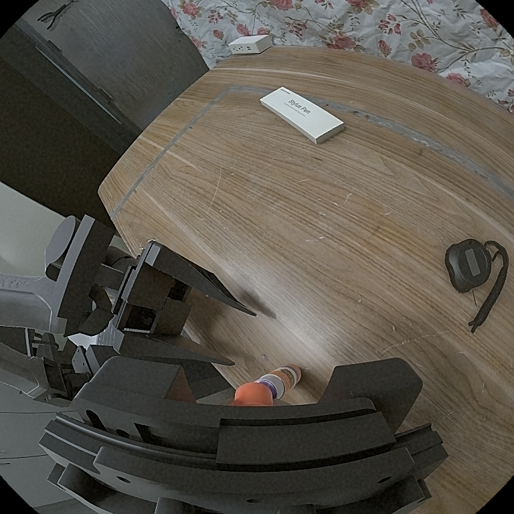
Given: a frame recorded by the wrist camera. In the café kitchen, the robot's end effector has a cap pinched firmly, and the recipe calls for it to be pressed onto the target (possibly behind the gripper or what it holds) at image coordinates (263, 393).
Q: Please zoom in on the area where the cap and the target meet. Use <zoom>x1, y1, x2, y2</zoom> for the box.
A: <zoom>210, 340, 310, 440</zoom>
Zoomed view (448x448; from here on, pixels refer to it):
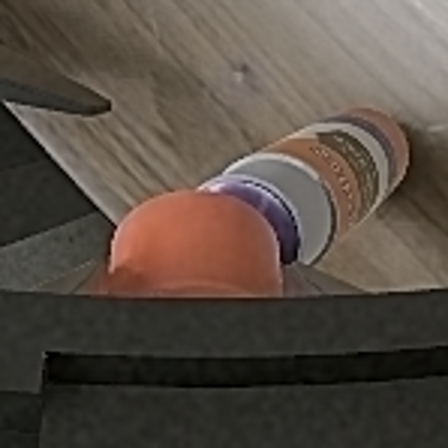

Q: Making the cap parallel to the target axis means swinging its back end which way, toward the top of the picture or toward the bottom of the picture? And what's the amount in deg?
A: 22° up

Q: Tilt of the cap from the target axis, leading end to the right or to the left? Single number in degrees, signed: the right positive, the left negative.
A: -20

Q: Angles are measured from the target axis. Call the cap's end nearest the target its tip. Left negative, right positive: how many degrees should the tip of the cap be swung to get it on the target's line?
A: 20°

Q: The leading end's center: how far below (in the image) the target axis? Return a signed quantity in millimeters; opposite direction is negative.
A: -2.2

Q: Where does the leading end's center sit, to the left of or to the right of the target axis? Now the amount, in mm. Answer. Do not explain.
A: 0.0 mm

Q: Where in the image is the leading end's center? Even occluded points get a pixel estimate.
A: (195, 254)

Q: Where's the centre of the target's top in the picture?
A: (239, 238)

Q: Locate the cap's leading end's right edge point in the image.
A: (278, 244)

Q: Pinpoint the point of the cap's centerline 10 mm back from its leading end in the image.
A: (195, 291)

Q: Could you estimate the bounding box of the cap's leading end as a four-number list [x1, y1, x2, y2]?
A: [111, 189, 278, 314]

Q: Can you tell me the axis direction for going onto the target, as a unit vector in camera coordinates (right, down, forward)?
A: [0.36, 0.31, 0.88]

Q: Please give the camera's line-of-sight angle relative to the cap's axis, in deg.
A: 37

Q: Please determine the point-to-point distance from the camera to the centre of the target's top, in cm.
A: 19.9 cm

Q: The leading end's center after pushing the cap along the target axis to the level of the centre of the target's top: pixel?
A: (239, 227)
